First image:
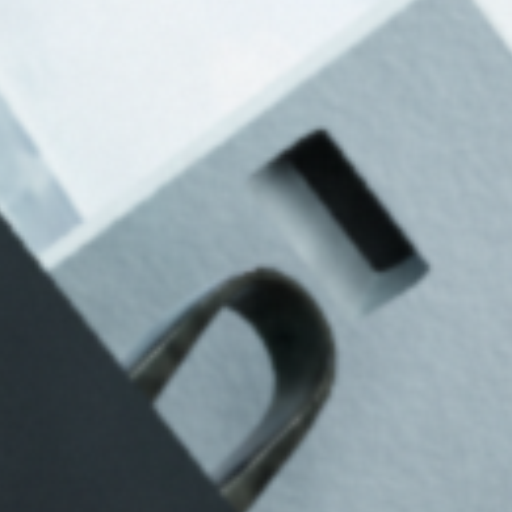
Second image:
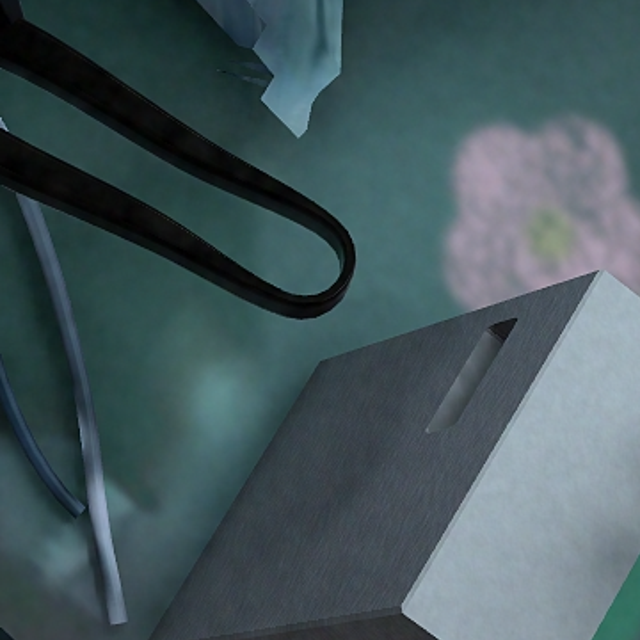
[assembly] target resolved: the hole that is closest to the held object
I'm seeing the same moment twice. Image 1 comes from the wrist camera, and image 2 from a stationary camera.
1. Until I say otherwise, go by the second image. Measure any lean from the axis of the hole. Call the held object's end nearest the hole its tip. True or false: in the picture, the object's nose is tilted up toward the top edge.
True
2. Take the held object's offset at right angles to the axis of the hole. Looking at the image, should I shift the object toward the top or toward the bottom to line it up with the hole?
Shift it toward the top of the image.
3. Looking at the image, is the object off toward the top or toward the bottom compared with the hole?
It's off toward the bottom of the image.
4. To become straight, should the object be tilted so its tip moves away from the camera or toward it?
It should be tilted so its tip moves away from the camera.
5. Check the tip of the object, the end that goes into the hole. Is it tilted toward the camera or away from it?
Toward the camera
